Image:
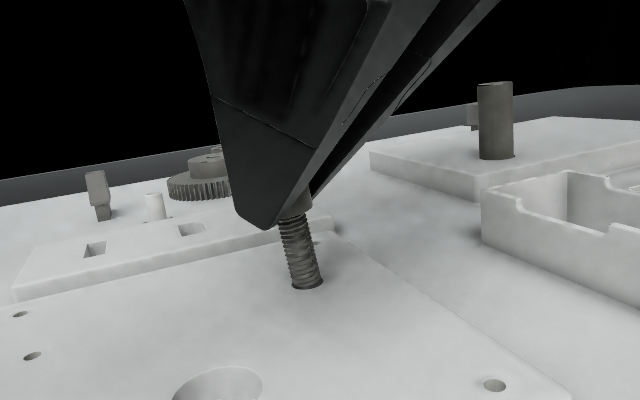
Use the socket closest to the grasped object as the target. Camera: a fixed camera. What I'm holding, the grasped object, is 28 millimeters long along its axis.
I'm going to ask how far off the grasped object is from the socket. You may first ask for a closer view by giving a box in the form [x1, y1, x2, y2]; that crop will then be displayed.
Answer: [230, 180, 390, 340]
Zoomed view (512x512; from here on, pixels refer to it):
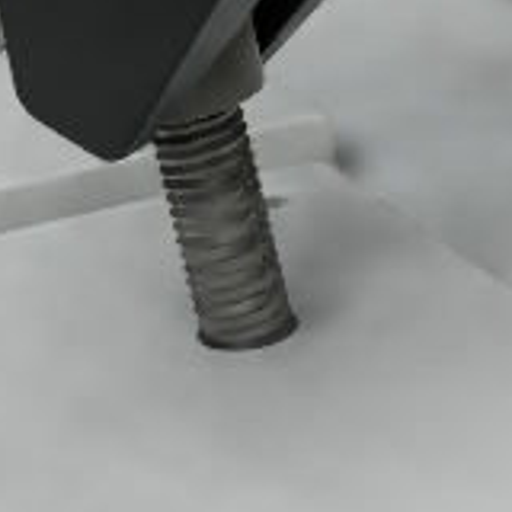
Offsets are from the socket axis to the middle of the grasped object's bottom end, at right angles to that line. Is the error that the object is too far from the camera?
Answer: No
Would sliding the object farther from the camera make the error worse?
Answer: No
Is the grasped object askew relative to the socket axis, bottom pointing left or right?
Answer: right
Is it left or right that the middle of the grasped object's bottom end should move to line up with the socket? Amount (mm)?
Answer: right, 0.1 mm
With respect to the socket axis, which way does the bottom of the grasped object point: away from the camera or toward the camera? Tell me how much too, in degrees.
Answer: toward, 1°
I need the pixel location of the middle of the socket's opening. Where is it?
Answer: (247, 326)
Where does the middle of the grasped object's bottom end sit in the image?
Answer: (245, 320)
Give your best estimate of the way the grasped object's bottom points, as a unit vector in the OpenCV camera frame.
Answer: [0.22, 0.95, 0.25]
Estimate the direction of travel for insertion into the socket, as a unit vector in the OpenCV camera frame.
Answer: [0.12, 0.96, 0.25]
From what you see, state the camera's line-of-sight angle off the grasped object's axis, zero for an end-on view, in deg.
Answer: 67°
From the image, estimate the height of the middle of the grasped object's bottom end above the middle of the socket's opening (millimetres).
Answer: 1.5 mm
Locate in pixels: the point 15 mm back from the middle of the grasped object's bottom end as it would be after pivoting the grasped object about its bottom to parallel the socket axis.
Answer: (223, 156)
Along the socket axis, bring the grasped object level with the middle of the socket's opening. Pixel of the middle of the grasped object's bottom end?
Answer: (247, 336)
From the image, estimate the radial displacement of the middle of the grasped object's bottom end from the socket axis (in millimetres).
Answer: 2.0 mm
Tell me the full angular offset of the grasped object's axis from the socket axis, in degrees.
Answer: 6°
